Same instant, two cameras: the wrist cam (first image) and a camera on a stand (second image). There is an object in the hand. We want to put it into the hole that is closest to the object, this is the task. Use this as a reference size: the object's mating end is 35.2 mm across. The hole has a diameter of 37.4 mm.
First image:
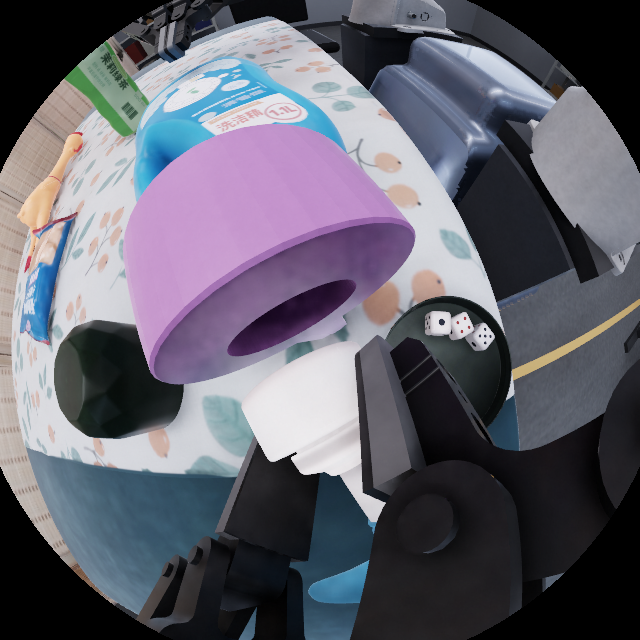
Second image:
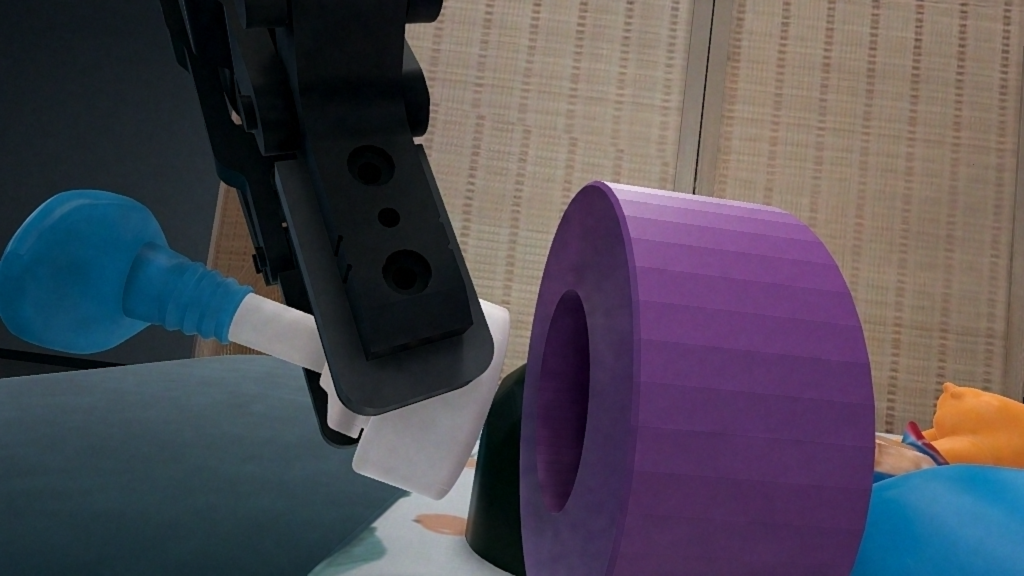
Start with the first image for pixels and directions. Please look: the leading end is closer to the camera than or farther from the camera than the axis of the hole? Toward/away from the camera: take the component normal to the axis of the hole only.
Farther
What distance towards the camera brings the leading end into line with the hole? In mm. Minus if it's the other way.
4
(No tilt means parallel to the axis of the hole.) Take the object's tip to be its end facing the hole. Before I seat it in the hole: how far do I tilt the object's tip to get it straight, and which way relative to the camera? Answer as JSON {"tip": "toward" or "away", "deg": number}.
{"tip": "toward", "deg": 15}
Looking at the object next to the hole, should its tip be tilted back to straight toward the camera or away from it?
Its tip should be tilted back toward the camera.
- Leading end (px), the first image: [302, 380]
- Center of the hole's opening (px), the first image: [294, 322]
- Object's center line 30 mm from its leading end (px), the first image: [362, 477]
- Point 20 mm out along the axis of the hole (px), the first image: [332, 390]
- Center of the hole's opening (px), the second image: [558, 396]
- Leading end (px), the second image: [472, 401]
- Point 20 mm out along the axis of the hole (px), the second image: [441, 385]
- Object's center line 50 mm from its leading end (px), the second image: [189, 298]
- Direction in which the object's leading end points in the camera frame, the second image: [0.91, 0.37, 0.17]
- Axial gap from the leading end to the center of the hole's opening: 14 mm
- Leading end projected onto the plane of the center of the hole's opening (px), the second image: [549, 408]
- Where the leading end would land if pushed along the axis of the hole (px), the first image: [277, 334]
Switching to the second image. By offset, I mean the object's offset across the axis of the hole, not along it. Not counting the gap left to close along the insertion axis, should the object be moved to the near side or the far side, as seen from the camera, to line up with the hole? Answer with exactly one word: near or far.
near
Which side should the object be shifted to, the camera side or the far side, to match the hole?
The camera side, 6 mm.
